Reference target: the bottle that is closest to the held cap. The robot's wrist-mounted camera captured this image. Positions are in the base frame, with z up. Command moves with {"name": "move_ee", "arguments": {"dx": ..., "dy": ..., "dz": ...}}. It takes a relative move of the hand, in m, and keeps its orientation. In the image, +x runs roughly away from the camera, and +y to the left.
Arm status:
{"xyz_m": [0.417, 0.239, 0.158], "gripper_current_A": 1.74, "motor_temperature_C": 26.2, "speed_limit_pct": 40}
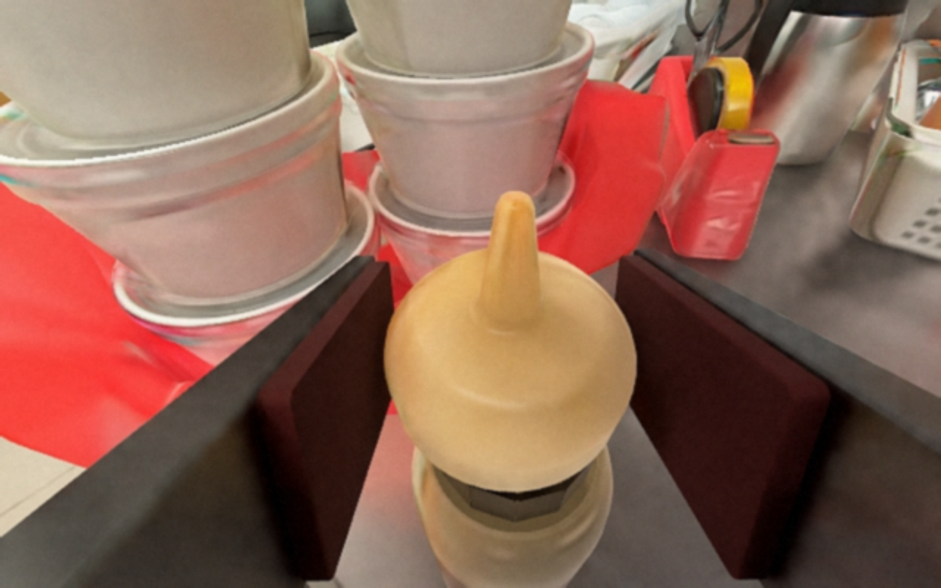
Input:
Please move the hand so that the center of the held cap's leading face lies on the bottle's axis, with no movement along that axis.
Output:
{"name": "move_ee", "arguments": {"dx": 0.000, "dy": -0.002, "dz": 0.000}}
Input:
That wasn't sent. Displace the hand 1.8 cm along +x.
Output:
{"name": "move_ee", "arguments": {"dx": 0.018, "dy": 0.000, "dz": 0.000}}
